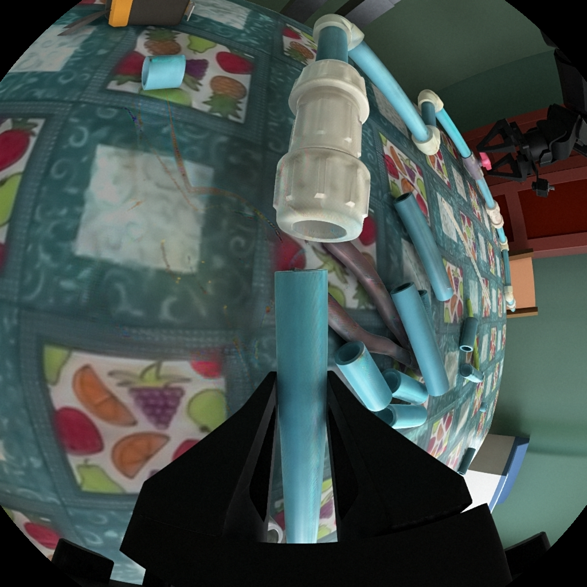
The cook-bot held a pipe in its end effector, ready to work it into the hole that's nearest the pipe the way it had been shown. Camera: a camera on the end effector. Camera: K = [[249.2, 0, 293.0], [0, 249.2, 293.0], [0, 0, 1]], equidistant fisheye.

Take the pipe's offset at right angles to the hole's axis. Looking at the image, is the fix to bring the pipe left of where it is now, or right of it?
The fix is to bring it right.
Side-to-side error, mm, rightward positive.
-5.4 mm
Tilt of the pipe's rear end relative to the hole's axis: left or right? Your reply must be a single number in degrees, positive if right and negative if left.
7
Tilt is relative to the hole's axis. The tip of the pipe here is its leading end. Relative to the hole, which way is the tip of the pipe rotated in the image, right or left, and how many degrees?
Left, 7 degrees
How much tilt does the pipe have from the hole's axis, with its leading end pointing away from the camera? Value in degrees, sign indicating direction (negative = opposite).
-10
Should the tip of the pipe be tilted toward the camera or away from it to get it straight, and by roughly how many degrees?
Away from the camera, 10°
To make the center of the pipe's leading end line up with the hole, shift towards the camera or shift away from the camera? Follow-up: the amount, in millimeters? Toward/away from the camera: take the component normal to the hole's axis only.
0.2 mm towards
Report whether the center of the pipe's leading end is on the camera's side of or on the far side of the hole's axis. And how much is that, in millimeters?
0.2 mm to the far side
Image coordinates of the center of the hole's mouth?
(319, 230)
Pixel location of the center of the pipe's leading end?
(301, 268)
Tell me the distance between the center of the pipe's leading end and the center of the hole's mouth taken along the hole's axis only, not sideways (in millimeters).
16.5
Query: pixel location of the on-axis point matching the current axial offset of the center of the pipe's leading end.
(314, 270)
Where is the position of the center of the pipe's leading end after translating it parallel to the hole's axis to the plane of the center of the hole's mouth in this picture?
(305, 229)
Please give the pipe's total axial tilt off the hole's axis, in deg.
12
